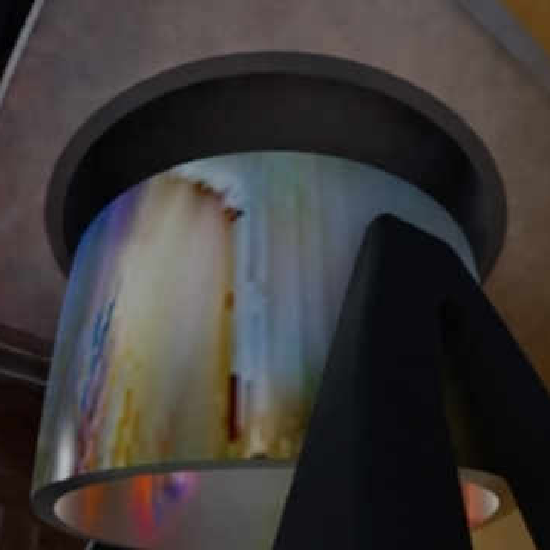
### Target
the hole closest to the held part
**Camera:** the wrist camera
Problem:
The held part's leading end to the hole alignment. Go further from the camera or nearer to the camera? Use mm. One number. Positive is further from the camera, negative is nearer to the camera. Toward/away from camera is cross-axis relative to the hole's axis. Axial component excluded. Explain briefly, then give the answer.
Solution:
Leading end at (273, 304), hole at (275, 257)
Gap along the axis ≈ 3.7 mm
Pushed straight in, it lands at (273, 290)
Its miss has a component of 33.3 px further from the camera
Scale that way ≈ 2.99 px/mm
Offset = 33.3 / 2.99 = 11.1 mm
=> -11.1

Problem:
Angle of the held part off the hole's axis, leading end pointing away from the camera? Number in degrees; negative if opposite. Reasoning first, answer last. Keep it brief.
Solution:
If it were straight, the held part would be seen about 55° from end-on
It's seen about 56° from end-on
Its back end leans 56 - 55 = 1° further from the camera, so its leading end points nearer to the camera
=> -1

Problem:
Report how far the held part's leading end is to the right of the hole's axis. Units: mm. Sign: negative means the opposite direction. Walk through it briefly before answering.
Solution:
Leading end at (273, 304), hole at (275, 257)
Gap along the axis ≈ 3.7 mm
Pushed straight in, it lands at (273, 290)
Its miss has a component of 1.2 px to the left
Scale that way ≈ 4.87 px/mm
Offset = 1.2 / 4.87 = 0.2 mm
=> -0.2
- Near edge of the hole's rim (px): (279, 71)
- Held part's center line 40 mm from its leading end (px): (275, 492)
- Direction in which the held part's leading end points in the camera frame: [-0.03, -0.87, 0.50]
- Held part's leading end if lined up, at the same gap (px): (275, 272)
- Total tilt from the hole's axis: 2°
